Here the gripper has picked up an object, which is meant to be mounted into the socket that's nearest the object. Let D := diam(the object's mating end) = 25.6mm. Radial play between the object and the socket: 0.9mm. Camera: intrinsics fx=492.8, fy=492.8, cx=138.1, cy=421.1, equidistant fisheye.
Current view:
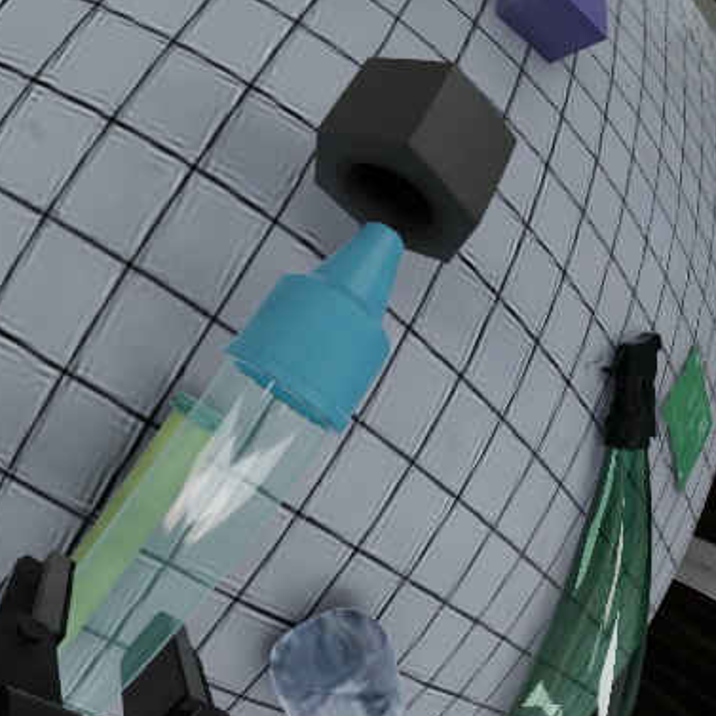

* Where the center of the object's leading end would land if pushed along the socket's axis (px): (409, 194)
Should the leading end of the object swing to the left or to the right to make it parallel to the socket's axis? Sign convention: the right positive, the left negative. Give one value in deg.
-1
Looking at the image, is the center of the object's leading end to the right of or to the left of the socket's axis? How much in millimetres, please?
Right, 4.0 mm
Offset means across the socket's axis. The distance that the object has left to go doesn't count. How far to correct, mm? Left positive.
4.0 mm
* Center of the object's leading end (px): (385, 235)
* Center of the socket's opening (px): (388, 199)
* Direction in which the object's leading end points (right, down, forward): [0.57, -0.81, -0.12]
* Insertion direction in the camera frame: [0.56, -0.82, -0.12]
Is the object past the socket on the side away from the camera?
No
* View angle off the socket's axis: 59°
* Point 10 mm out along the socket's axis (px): (372, 226)
